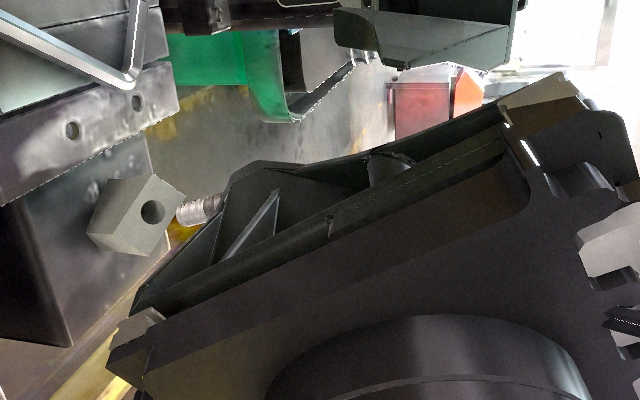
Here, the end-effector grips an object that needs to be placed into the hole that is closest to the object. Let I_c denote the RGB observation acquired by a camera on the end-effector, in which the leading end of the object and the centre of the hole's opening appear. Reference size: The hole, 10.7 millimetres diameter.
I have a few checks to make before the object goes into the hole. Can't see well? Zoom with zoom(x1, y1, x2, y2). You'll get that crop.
zoom(130, 160, 270, 300)
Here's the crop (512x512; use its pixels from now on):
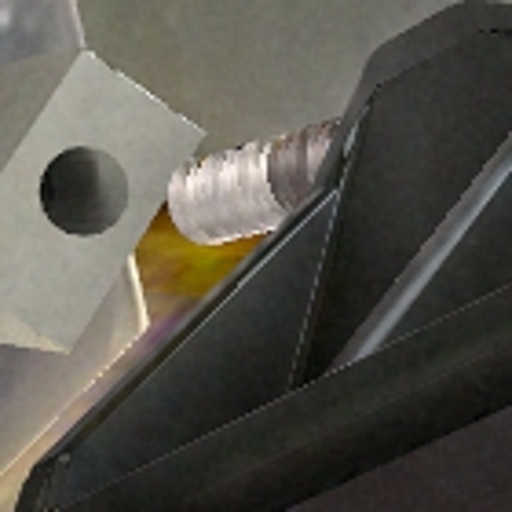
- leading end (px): (198, 203)
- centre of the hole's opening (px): (84, 191)
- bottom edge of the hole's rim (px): (85, 237)
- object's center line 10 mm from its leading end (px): (256, 187)
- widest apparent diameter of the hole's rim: 92 px
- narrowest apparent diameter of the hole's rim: 89 px
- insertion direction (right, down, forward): [-0.62, 0.03, 0.79]
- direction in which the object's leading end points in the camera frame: [-0.79, 0.19, 0.58]
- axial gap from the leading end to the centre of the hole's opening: 21.0 mm
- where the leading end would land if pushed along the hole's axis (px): (126, 205)

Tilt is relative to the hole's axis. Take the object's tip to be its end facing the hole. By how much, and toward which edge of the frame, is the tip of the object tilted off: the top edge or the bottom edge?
9° toward the bottom edge

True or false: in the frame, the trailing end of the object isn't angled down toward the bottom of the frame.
True

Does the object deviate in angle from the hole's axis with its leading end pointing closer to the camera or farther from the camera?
closer

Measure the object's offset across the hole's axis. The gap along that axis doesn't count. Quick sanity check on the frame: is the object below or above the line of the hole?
Below

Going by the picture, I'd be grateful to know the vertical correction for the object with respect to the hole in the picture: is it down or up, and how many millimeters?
Up, 1.8 mm

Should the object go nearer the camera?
Yes

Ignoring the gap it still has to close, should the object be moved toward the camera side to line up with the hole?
Yes
